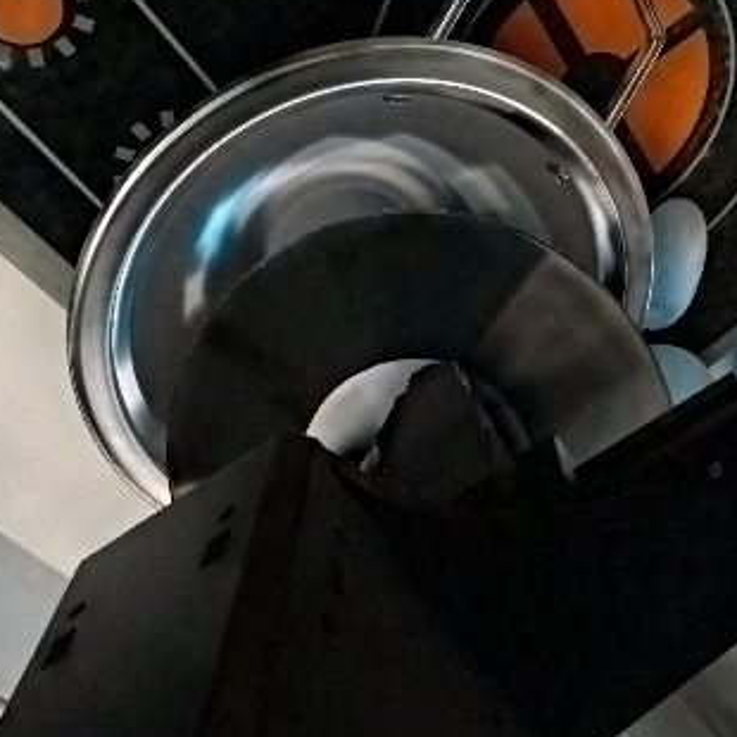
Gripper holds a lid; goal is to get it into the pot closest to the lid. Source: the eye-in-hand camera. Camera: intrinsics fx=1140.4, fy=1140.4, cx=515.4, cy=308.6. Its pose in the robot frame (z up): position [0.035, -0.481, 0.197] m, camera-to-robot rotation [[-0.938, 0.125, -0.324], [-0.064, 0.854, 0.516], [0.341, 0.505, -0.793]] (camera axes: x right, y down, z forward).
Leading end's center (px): (420, 467)
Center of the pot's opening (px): (387, 329)
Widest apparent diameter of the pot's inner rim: 516 px
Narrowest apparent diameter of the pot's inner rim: 422 px
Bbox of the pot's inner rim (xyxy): [119, 86, 621, 526]
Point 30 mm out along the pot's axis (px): (437, 432)
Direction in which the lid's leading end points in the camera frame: [0.06, -0.14, 0.99]
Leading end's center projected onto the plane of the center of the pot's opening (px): (383, 382)

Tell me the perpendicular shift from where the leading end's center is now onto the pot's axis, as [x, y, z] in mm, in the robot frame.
[-0.8, -11.1, 0.0]

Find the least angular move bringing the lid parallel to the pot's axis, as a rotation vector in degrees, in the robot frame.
[-23, -24, 0]

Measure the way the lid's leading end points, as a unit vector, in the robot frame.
[-0.40, 0.38, -0.83]

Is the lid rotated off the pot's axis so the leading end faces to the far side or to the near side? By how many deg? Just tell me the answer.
Far side, 31°

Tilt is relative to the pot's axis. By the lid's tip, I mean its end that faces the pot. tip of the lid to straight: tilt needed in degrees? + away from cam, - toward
-31°

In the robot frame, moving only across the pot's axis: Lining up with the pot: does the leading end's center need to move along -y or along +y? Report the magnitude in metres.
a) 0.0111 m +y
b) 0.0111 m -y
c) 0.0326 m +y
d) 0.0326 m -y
b

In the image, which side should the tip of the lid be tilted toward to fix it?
Left

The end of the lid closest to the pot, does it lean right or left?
It leans right.

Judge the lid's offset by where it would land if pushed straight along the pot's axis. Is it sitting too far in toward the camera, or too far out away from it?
Too far out away from it
